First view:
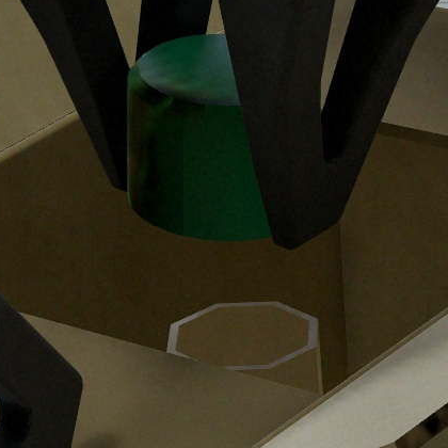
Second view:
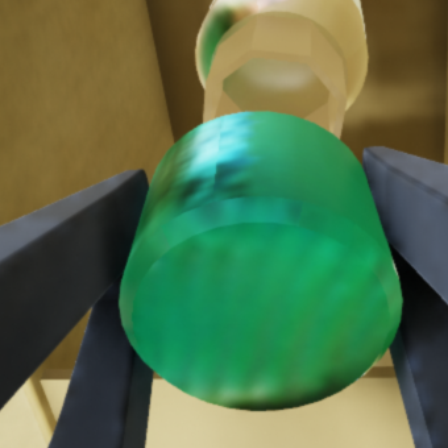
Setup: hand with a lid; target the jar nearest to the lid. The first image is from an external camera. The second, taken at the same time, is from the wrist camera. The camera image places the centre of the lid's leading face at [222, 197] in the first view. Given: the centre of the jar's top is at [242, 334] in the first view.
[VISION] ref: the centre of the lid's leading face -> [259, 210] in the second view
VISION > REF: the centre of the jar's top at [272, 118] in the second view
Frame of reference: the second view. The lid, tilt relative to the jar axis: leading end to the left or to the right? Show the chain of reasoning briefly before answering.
Leading end at [259, 210]
20 mm back along its center line: [263, 307]
If it were straight, that would be at [247, 310]
The difference has a component of 15.9 px to the right
At about 8.74 px/mm, that's 15.9 / 8.74 = 1.8 mm
Its back end leans asin(1.8 / 20) = 5° that way, so its leading end points to the left
Answer: left

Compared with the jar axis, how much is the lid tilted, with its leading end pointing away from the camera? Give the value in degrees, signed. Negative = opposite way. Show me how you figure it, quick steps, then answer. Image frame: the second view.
If it were straight, the lid would be seen about 35° from end-on
It's seen about 34° from end-on
Its back end leans 35 - 34 = 1° nearer to the camera, so its leading end points further from the camera
Answer: 1
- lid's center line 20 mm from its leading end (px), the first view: [225, 86]
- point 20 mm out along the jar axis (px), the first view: [234, 226]
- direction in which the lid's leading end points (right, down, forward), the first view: [0.00, 0.89, 0.45]
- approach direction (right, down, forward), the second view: [0.10, -0.47, 0.87]
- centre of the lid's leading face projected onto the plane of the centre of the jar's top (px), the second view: [269, 127]
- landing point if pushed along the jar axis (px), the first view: [232, 337]
